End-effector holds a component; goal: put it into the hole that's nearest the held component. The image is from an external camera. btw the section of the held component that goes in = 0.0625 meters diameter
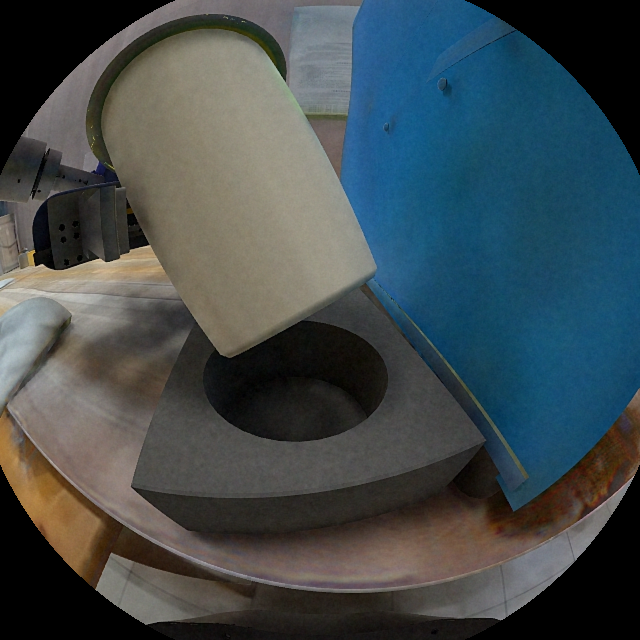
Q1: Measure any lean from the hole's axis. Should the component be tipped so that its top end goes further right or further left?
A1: right
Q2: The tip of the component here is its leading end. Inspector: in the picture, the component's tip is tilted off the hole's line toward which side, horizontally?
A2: Right
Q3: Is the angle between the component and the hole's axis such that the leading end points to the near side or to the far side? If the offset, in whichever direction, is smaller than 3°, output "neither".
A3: Near side
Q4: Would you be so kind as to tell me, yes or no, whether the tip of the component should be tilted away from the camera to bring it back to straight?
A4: Yes
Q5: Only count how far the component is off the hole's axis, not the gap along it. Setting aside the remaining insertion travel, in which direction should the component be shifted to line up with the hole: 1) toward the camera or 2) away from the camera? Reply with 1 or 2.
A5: 1
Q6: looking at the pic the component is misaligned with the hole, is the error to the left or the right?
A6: to the right
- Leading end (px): (301, 315)
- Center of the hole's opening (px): (295, 363)
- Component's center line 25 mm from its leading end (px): (263, 247)
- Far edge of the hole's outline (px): (296, 320)
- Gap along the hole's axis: 17.2 mm
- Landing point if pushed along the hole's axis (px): (300, 359)
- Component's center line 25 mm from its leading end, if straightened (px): (303, 234)
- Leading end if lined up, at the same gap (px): (295, 318)
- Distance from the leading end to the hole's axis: 2.8 mm
